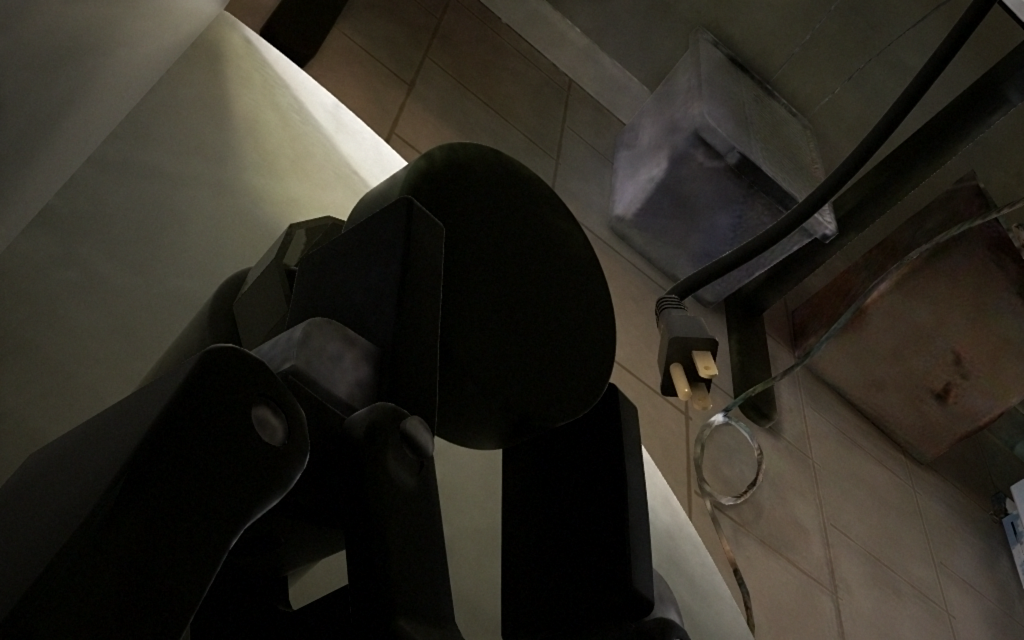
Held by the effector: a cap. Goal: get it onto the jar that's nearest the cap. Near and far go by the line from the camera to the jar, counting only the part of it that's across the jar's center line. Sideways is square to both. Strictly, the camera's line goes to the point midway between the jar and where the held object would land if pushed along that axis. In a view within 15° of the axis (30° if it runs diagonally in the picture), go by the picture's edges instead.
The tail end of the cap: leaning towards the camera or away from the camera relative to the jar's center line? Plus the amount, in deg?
towards, 12°
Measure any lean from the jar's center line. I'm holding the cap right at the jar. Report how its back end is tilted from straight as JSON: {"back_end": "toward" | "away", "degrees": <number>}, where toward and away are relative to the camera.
{"back_end": "toward", "degrees": 12}
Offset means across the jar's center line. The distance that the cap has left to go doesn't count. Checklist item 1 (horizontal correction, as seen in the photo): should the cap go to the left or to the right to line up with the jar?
Left
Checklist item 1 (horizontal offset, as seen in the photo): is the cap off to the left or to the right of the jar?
Right
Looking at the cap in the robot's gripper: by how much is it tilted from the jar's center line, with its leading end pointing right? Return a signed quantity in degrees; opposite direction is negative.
-11
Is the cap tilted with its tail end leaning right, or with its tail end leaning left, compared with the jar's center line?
right
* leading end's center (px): x=451, y=312
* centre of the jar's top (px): x=382, y=311
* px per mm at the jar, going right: 6.5
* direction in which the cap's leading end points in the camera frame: [-0.69, 0.36, 0.63]
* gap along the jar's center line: 8 mm
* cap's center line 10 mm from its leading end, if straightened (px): x=493, y=271
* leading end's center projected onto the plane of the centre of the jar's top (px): x=421, y=343
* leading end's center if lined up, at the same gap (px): x=412, y=280
